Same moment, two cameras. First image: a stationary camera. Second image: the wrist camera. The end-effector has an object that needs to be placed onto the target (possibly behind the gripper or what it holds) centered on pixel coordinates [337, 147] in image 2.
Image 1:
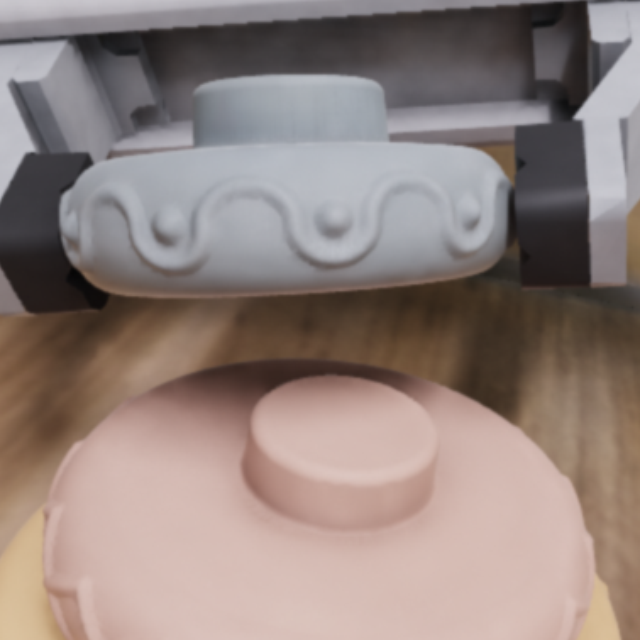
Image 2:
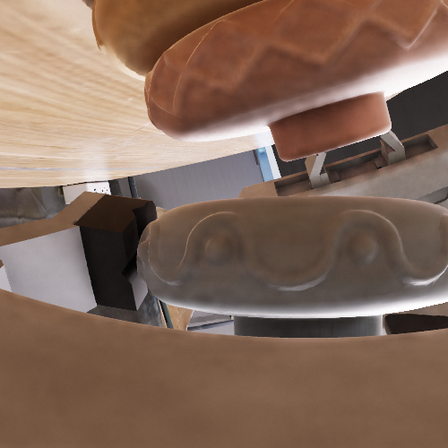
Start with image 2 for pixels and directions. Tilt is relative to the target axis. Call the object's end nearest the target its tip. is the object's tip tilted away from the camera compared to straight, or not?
yes
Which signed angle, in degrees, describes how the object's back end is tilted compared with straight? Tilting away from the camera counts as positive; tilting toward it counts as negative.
-20°
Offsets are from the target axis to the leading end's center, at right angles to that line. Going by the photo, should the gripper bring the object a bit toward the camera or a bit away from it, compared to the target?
A bit away from the camera, 13 mm.
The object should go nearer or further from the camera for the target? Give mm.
Further, 13 mm.
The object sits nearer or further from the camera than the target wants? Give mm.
Nearer, 13 mm.
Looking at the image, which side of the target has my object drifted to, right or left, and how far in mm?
Left, 10 mm
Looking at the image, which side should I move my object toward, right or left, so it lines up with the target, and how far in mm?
Right, 10 mm
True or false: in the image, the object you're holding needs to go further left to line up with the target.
False
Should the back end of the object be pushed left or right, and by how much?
Right, 14°
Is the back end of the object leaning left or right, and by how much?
Left, 14°
